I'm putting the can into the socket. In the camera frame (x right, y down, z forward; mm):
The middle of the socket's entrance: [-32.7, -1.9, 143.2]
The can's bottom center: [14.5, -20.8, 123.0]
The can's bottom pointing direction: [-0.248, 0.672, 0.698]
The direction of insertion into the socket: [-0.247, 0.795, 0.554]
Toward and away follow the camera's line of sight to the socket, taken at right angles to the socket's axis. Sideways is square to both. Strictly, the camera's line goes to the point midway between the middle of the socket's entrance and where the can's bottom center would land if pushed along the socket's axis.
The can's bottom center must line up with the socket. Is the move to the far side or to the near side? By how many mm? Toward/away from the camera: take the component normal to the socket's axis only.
3.1 mm to the far side

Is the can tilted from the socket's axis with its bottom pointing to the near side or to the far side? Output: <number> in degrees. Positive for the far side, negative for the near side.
+11

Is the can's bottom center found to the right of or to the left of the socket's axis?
Right
